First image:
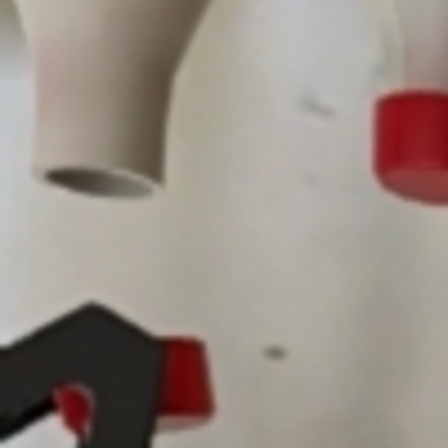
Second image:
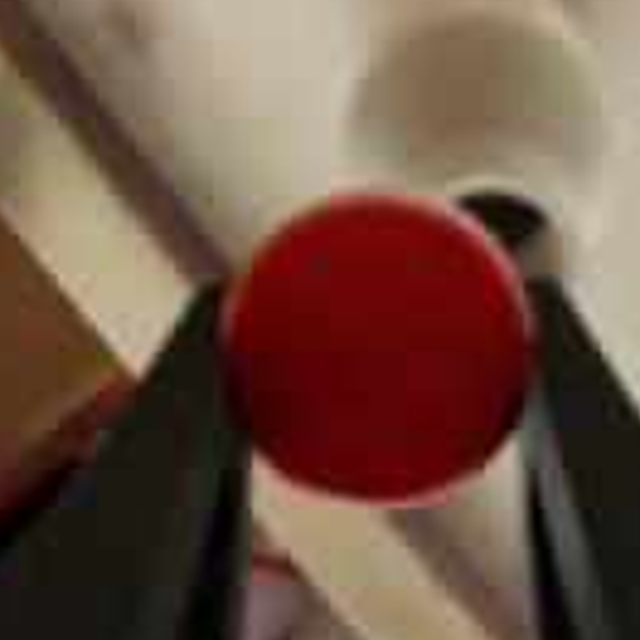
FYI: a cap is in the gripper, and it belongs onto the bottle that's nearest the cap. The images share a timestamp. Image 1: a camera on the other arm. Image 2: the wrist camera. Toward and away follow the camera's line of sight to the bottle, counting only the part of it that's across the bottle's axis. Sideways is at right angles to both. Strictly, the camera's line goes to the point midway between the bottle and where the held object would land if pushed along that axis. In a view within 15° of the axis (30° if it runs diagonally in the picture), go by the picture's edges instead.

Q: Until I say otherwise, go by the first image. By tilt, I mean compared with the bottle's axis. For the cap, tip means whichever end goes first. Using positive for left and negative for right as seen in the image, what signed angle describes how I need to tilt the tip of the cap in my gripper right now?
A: -12°

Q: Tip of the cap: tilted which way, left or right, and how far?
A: 12° to the left

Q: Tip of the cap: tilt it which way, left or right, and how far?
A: 12° to the right

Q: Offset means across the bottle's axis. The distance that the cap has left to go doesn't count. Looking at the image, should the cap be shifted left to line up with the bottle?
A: Yes

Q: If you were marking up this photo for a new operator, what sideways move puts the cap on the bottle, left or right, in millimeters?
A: Left, 6.0 mm

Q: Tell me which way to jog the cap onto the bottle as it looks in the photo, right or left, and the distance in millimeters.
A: Left, 6.0 millimeters

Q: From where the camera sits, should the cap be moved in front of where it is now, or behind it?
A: behind

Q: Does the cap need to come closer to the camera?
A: No.

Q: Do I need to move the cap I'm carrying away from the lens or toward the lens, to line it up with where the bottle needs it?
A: I need to move it away from the lens.
